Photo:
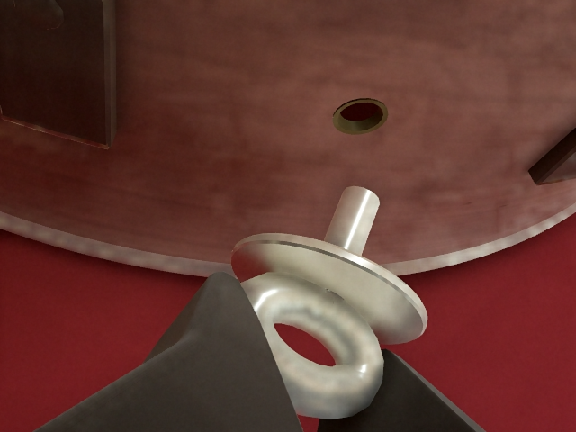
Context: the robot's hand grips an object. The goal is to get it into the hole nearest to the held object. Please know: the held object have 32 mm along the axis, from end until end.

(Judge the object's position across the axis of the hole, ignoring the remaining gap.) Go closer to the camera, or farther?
Closer.

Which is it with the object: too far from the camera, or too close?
Too far from the camera, 7 mm.

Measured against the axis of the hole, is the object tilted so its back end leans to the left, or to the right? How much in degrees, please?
24 degrees left

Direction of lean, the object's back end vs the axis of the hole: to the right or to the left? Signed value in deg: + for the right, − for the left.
-24

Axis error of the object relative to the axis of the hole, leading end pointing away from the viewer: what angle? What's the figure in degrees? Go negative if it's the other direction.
6

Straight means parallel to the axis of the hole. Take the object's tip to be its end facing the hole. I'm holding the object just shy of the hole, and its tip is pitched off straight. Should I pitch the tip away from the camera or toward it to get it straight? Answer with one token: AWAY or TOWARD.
TOWARD
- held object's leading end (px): (361, 197)
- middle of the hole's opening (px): (360, 118)
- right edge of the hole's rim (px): (382, 114)
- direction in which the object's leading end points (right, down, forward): [0.36, -0.81, 0.45]
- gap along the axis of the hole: 9 mm
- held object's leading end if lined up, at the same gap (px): (369, 172)
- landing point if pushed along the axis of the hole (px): (353, 145)
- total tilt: 25 degrees
